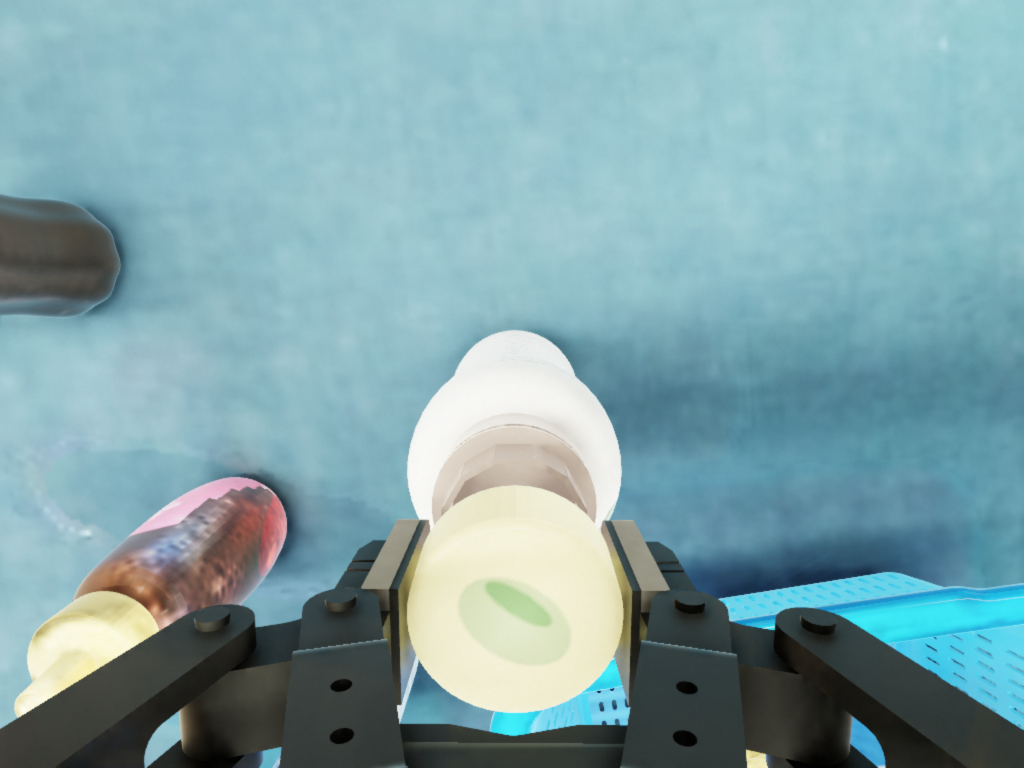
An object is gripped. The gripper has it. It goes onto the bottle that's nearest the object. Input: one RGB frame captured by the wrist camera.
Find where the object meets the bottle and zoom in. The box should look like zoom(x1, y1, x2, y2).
zoom(350, 300, 730, 680)
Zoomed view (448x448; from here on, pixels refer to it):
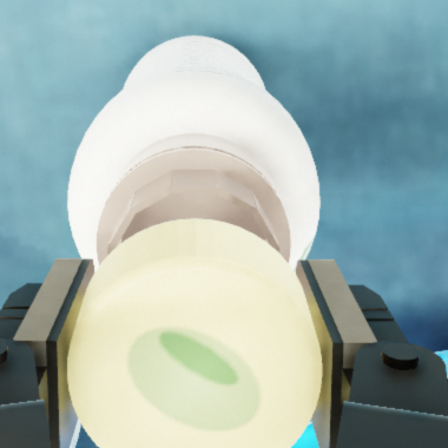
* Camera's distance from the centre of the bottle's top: 15.8 cm
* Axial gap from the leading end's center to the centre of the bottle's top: 0.015 m
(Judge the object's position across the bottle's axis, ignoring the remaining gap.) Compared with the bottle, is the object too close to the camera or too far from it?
Too far
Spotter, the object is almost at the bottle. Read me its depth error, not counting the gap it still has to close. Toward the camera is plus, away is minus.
-4 mm
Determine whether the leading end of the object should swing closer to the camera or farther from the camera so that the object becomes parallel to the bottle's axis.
Farther
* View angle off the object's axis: 29°
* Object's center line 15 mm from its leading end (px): (194, 369)
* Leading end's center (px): (194, 322)
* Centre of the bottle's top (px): (193, 269)
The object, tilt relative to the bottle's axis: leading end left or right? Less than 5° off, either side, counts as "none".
none
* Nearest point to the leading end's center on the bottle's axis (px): (193, 299)
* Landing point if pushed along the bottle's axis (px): (194, 290)
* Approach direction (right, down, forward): [0.01, -0.14, 0.99]
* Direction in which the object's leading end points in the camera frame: [0.01, -0.22, 0.97]
